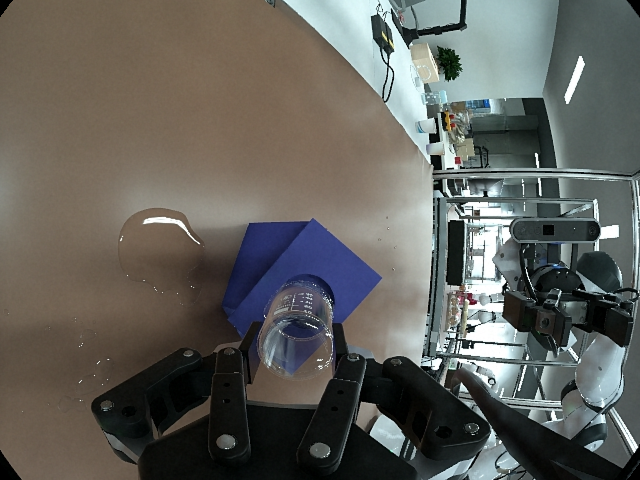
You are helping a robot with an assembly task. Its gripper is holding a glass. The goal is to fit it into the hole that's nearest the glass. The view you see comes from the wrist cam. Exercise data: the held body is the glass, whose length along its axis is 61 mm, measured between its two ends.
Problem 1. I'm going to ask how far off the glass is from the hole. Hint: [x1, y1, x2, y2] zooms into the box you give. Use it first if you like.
[230, 220, 370, 360]
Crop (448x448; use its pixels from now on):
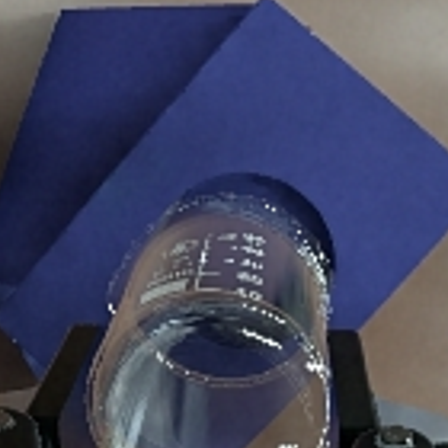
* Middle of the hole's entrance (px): (235, 261)
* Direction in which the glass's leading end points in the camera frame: [-0.01, -0.12, 0.99]
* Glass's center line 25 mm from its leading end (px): (211, 336)
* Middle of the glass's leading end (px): (219, 291)
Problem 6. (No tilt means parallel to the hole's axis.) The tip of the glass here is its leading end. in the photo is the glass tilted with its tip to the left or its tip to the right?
left
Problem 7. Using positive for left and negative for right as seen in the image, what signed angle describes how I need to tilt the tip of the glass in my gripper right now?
-4.1°
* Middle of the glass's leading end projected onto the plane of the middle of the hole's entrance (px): (236, 261)
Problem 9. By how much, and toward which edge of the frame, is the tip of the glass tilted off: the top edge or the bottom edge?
7.7° toward the top edge
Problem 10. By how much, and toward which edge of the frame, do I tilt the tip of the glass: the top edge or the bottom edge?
7.7° toward the bottom edge
